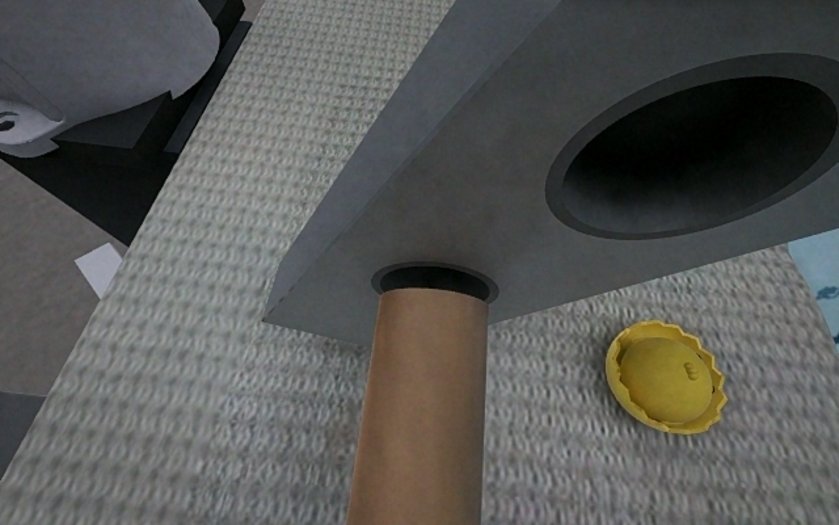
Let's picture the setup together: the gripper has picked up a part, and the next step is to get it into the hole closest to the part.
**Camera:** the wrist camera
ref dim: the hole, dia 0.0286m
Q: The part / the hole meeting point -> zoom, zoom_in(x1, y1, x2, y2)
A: zoom_in(240, 125, 640, 525)
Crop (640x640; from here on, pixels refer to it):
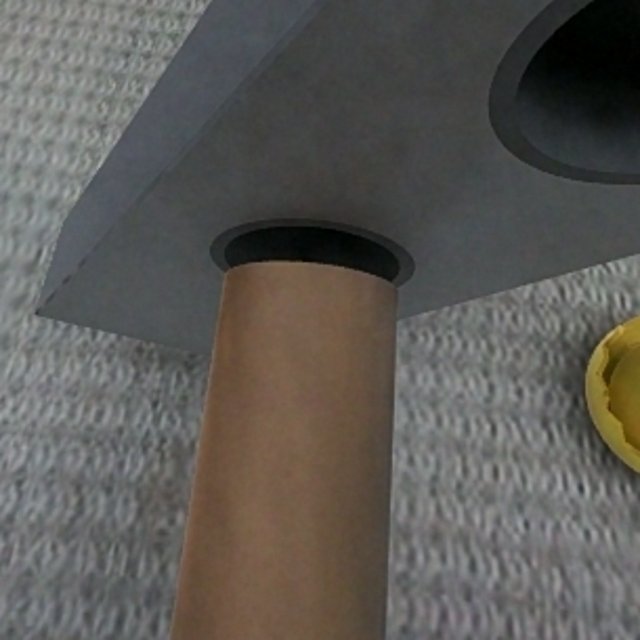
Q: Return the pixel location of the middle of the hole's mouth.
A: (310, 265)
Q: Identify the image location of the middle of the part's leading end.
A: (310, 286)
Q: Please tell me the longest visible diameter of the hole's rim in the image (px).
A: 176 px
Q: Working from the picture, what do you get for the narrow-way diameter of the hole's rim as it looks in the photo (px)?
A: 68 px
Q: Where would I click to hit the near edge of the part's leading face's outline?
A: (312, 262)
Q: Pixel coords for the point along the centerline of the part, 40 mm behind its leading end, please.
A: (283, 572)
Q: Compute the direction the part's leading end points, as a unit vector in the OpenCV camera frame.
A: [0.10, -0.93, 0.34]
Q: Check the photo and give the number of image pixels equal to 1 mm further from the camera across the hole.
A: 2.3
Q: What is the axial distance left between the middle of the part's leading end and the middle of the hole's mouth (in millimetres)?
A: 4 mm
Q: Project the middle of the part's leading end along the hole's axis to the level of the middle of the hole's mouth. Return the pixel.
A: (312, 265)
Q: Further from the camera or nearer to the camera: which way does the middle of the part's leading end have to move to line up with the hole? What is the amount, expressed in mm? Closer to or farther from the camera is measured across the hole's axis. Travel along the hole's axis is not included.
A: 0 mm
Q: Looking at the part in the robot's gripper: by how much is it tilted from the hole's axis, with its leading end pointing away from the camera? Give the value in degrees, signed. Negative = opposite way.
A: -6
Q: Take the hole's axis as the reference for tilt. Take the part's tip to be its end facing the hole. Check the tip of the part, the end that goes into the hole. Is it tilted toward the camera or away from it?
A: Toward the camera
